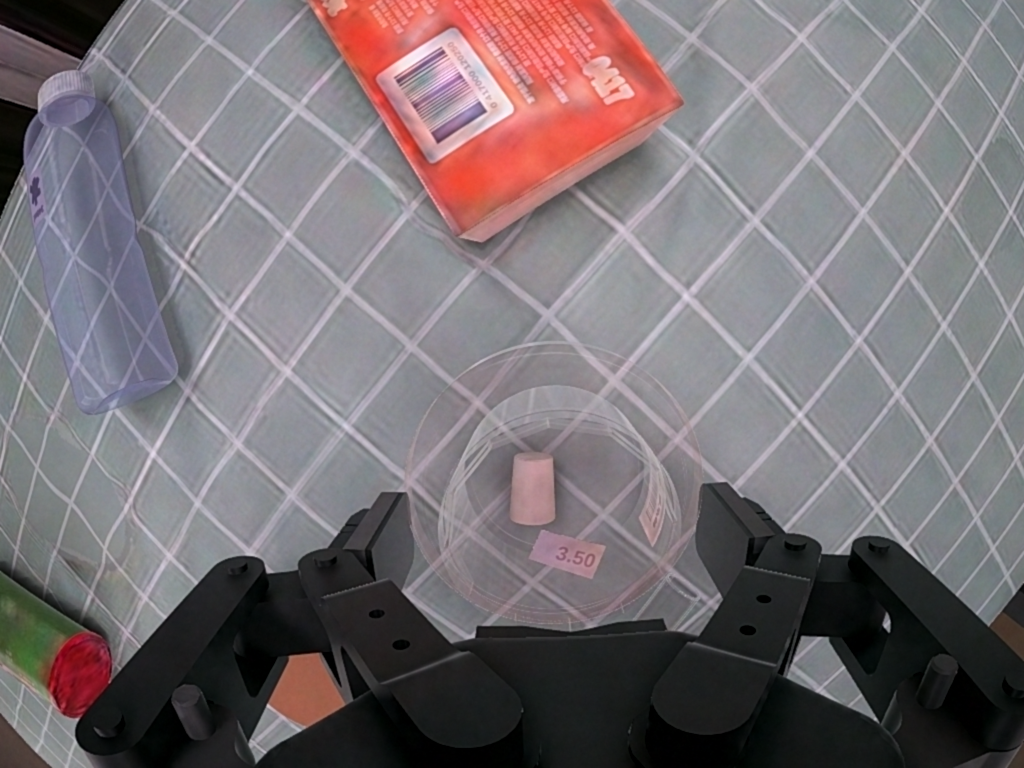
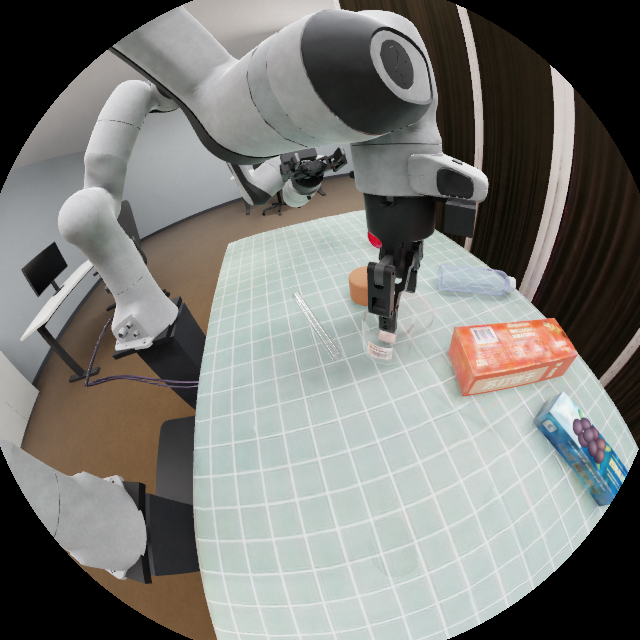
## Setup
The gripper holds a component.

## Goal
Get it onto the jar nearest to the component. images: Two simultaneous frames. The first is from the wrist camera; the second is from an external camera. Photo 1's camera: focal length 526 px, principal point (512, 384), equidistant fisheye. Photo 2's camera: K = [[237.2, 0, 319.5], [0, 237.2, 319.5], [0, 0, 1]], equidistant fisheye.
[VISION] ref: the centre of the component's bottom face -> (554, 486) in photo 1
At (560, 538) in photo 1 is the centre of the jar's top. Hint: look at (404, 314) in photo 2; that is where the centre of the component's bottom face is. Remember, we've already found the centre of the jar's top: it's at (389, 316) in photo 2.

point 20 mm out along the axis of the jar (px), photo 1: (563, 568)
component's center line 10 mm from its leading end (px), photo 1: (555, 499)
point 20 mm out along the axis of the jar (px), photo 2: (389, 305)
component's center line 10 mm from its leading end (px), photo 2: (404, 308)
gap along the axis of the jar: 10 mm
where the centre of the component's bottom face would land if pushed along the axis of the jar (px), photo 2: (403, 319)
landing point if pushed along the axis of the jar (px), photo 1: (552, 474)
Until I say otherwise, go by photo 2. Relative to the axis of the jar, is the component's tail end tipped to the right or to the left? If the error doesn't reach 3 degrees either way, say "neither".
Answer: neither
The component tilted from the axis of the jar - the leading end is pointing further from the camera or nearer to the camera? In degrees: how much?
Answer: 0 degrees
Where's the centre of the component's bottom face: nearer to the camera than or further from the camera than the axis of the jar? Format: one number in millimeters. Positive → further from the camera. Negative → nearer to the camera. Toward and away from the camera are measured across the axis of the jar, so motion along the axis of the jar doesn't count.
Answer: -4
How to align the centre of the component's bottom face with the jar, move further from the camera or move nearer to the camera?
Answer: further
